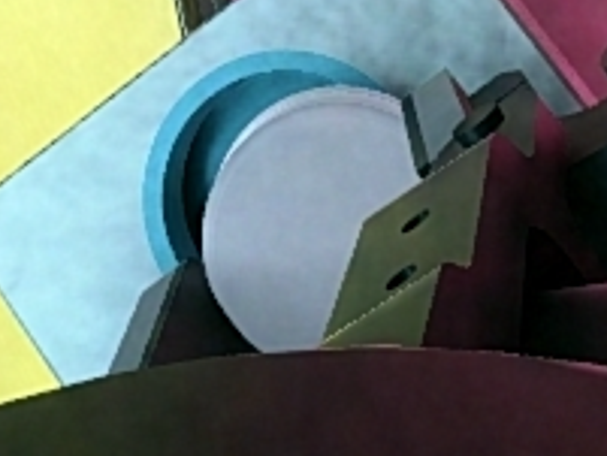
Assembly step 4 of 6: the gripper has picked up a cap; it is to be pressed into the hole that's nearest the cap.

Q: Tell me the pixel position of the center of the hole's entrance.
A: (285, 198)

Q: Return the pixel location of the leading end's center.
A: (340, 212)

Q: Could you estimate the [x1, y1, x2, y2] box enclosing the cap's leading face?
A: [212, 85, 467, 340]

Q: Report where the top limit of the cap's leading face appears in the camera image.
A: (340, 85)

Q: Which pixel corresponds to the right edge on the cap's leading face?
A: (467, 210)

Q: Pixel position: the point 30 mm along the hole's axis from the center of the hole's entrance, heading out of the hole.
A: (222, 231)

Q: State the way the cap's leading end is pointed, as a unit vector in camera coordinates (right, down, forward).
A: [-0.03, 0.00, 1.00]

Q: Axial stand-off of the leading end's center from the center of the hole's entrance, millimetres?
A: 5.8 mm

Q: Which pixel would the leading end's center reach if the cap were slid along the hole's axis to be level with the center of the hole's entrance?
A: (349, 207)

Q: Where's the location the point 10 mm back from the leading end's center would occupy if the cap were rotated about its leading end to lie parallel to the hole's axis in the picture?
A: (323, 223)

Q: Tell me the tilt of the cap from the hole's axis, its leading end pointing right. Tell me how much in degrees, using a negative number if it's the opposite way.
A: -10

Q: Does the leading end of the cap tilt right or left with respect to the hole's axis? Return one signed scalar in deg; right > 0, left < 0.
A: -10

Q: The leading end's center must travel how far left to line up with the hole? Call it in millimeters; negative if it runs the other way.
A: 8.6

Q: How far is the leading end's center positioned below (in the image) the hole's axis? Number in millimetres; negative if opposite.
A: 0.9

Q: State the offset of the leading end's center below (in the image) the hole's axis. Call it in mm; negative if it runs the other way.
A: 0.9

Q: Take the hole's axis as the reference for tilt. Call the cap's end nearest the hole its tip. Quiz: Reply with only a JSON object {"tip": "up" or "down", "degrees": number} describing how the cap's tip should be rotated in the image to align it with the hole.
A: {"tip": "down", "degrees": 5}

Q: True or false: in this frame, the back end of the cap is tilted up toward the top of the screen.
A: False
